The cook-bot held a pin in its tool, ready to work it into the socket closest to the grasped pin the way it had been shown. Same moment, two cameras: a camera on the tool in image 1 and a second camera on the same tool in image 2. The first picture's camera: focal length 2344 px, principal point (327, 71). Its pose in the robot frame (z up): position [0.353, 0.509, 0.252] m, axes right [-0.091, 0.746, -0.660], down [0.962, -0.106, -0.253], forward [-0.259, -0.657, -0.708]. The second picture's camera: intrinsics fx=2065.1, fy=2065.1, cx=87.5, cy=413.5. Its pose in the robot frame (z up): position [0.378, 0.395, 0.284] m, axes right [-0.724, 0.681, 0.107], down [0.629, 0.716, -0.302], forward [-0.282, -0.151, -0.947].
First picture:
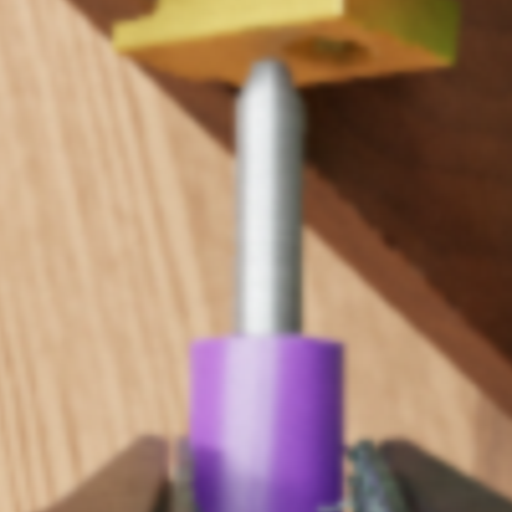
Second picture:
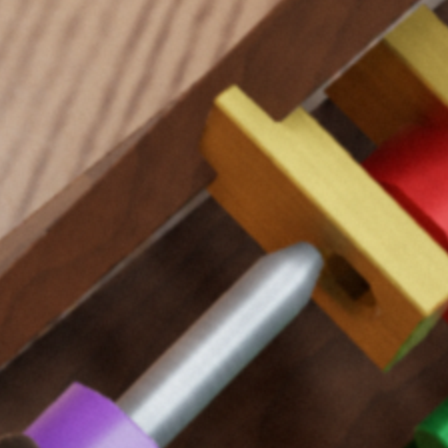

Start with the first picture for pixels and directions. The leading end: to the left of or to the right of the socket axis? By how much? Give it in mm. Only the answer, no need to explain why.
5 mm left
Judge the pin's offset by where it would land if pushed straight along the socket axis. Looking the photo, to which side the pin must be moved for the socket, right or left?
Right
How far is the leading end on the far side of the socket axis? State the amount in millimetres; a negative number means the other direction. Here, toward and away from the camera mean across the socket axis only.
0
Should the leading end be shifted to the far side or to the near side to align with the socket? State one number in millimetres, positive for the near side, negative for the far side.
0
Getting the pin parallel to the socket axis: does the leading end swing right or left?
Right
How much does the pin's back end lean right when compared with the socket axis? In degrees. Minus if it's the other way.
4.9
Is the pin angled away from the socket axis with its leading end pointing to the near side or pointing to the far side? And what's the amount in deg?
0.8° to the near side
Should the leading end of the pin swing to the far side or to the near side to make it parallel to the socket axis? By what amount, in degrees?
0.8° to the far side
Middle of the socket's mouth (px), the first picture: (330, 51)
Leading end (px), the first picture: (270, 61)
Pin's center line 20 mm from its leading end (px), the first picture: (267, 286)
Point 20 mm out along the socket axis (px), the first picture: (309, 274)
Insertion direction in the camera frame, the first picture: [0.09, -0.96, 0.26]
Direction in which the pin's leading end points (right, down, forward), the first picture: [0.00, -0.97, 0.24]
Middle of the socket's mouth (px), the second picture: (345, 285)
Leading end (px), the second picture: (313, 251)
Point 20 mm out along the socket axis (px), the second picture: (194, 419)
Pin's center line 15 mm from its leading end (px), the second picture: (202, 361)
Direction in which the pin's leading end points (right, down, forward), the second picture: [0.69, -0.69, 0.22]
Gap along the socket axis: 1 mm
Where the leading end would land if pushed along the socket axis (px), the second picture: (323, 242)
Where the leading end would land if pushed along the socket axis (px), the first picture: (272, 46)
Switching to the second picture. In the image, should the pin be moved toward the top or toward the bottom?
Bottom
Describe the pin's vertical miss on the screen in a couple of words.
Too far up
